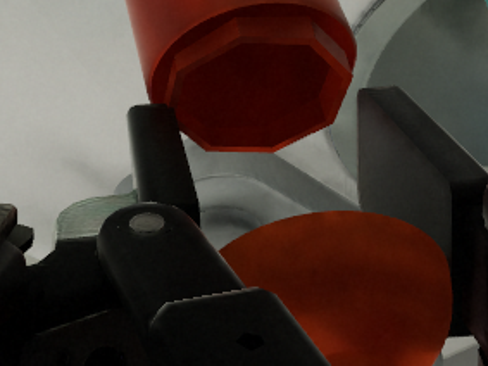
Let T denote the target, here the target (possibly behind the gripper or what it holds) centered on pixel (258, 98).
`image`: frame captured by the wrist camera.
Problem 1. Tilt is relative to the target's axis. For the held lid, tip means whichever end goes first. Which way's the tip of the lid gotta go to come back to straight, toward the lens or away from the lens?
Toward
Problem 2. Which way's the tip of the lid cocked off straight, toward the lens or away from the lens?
Away
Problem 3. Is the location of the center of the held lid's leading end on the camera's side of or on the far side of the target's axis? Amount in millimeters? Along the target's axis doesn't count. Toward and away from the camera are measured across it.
Far side, 3 mm
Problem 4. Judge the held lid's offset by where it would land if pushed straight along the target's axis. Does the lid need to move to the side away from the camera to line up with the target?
No
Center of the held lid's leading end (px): (314, 294)
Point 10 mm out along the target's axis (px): (270, 149)
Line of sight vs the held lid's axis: 56°
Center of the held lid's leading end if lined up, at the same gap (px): (304, 285)
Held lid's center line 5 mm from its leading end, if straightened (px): (323, 329)
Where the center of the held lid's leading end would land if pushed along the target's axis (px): (267, 107)
